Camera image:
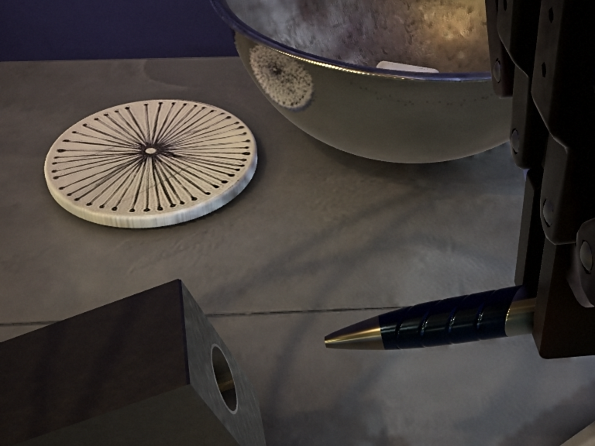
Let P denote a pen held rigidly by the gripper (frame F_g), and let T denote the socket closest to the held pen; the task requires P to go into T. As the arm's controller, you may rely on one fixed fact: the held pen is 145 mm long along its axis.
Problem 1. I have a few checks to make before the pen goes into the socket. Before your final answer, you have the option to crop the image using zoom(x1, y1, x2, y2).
zoom(110, 76, 480, 446)
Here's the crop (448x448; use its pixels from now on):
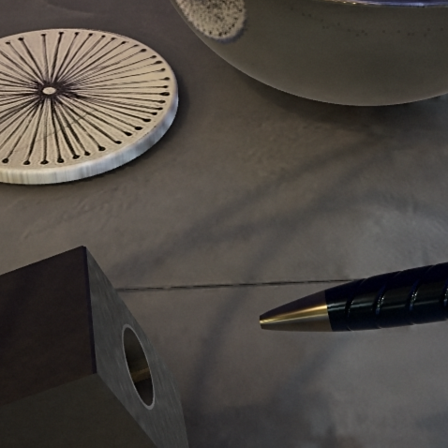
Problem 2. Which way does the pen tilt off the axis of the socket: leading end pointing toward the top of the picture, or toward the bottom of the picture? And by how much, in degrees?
Up, 9 deg
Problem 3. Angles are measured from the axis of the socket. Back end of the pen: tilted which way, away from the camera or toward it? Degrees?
Toward the camera, 4°
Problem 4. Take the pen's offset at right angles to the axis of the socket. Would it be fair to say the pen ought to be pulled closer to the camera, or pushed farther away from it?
pulled
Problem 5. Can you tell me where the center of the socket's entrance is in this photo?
[138, 366]
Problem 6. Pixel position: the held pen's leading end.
[260, 322]
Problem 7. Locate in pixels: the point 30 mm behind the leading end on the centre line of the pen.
[409, 297]
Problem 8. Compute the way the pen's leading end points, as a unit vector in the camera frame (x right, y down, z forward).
[-0.97, 0.19, 0.16]
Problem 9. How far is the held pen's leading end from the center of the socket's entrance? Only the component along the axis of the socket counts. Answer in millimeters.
26.4 mm
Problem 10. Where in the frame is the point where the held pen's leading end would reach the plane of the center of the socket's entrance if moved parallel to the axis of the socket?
[140, 364]
